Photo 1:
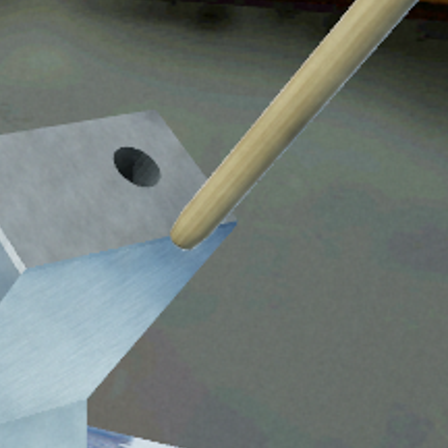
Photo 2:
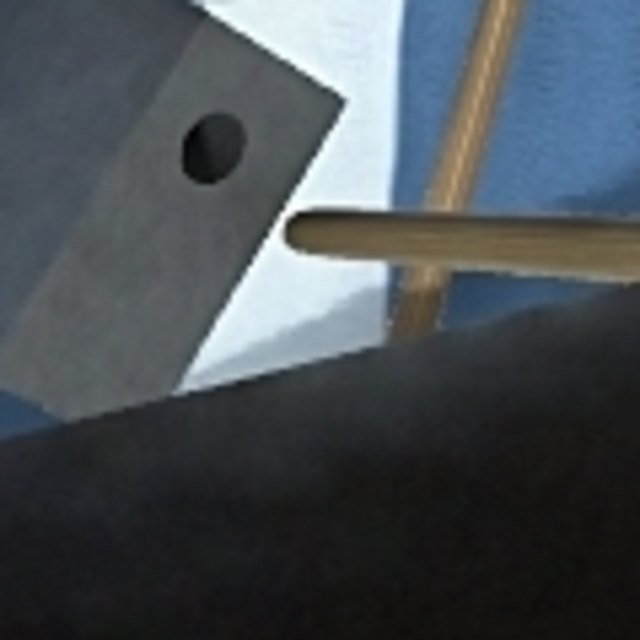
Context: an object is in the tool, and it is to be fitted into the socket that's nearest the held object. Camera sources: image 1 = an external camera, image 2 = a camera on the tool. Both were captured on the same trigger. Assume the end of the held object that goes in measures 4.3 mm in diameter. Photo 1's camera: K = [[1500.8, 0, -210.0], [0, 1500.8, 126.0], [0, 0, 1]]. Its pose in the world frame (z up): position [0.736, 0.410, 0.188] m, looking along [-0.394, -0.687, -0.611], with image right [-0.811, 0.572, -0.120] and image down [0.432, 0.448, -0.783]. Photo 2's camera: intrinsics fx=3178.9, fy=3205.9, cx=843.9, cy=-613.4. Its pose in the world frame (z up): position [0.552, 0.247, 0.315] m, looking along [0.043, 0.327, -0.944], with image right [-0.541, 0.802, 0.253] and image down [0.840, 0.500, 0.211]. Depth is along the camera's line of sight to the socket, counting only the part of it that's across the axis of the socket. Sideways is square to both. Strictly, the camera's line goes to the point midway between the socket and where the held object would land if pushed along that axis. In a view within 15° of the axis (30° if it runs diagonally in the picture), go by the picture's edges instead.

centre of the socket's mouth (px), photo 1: (137, 166)
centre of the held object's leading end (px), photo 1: (178, 244)
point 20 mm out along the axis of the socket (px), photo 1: (230, 43)
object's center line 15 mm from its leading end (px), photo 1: (266, 140)
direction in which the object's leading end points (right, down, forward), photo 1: [-0.49, 0.74, 0.46]
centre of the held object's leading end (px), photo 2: (293, 230)
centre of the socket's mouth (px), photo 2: (213, 148)
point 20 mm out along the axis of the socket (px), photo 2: (351, 233)
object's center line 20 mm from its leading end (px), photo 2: (444, 239)
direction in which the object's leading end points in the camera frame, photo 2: [-0.70, 0.15, 0.70]
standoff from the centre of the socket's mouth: 1 mm
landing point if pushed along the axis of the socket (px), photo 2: (289, 228)
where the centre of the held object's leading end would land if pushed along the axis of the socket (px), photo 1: (175, 246)
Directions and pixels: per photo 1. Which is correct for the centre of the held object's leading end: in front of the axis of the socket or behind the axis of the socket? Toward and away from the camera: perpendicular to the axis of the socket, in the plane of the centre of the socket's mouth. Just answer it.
in front
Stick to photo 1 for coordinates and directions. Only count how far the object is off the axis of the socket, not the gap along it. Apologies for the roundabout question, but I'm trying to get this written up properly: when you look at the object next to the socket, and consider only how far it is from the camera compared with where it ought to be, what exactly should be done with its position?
Move it farther from the camera
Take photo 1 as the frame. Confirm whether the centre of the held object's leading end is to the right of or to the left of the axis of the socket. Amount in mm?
9 mm right
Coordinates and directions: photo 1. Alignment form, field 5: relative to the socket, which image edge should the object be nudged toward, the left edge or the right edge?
Left edge
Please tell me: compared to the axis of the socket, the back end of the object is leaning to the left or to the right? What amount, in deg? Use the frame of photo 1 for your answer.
1.3 degrees right
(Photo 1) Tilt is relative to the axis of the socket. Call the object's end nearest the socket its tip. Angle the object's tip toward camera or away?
away
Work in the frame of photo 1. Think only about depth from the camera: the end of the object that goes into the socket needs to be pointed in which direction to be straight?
Away from the camera
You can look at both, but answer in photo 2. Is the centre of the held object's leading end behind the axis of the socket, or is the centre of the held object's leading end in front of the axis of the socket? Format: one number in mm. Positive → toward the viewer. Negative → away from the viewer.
-11
